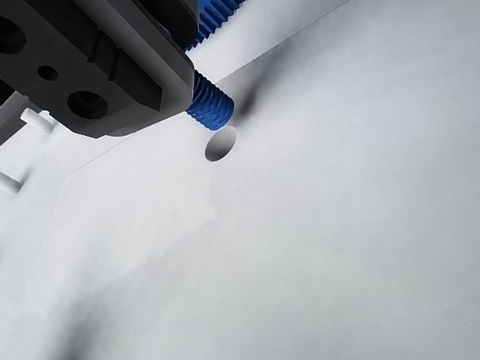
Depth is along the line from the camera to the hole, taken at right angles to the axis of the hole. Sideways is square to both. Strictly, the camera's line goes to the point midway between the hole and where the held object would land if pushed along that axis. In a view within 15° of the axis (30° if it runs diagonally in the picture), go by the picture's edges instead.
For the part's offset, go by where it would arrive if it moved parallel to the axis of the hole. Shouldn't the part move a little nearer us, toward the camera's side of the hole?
No
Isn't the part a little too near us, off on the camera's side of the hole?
Yes
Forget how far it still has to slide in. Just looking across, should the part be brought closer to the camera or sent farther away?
farther away
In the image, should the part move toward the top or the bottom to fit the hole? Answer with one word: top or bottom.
bottom
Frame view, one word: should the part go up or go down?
down
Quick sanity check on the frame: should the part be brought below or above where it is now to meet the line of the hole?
Below
